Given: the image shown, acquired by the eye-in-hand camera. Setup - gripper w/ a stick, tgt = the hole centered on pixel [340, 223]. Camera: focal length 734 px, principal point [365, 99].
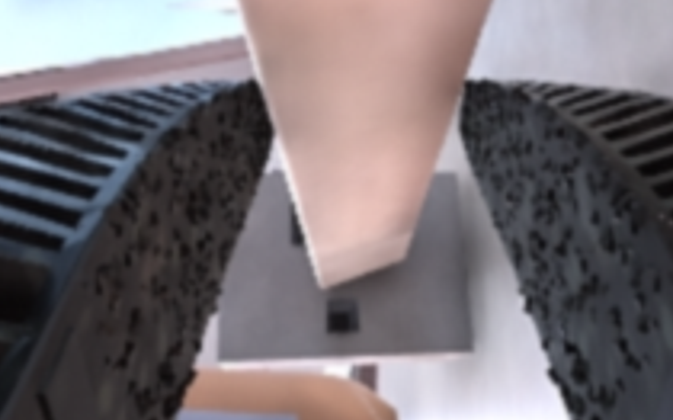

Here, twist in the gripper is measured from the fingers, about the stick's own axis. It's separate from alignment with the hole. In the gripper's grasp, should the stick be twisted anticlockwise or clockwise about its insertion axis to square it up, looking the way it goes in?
Clockwise
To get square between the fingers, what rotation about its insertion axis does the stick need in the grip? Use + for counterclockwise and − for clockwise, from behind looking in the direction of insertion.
-20°
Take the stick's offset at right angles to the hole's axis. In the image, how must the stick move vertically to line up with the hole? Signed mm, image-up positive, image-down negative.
+11 mm
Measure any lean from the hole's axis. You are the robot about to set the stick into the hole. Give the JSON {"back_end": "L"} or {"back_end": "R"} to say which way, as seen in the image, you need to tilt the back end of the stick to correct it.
{"back_end": "R"}
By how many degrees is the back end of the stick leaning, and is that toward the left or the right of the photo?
6°, toward the left.
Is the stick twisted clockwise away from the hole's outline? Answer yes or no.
No
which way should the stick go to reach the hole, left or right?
left
